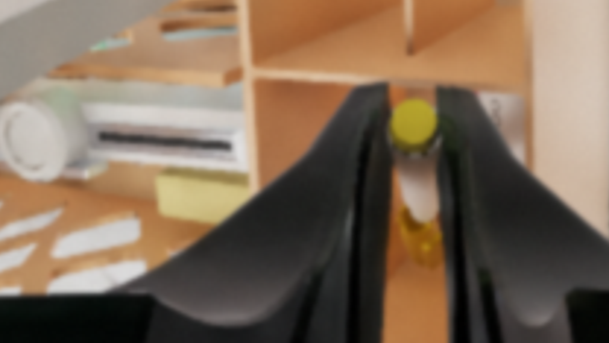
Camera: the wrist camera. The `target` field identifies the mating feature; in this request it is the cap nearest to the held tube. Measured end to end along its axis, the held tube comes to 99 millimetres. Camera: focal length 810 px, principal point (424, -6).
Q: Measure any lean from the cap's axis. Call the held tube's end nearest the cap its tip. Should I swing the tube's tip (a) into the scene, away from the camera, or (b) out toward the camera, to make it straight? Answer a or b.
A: b
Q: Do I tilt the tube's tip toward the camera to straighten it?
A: Yes.
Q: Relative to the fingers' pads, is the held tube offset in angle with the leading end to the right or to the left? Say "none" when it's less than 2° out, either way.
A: none
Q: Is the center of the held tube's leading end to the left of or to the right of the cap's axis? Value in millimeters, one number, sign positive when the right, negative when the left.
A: 2.7
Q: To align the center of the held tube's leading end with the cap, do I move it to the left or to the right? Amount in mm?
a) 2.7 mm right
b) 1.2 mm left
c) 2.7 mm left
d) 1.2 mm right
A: c
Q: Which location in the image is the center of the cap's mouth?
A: (416, 216)
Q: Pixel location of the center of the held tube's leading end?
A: (424, 208)
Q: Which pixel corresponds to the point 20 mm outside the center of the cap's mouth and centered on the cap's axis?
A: (408, 188)
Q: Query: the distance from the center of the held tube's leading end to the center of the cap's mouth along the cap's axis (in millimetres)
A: 4.9 mm
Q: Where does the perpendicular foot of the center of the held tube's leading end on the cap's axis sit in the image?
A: (414, 209)
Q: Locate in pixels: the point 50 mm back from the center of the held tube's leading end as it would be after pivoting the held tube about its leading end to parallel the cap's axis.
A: (403, 126)
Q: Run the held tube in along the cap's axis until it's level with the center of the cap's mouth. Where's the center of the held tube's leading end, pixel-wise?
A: (425, 214)
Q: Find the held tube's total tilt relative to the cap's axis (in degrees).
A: 13.6°
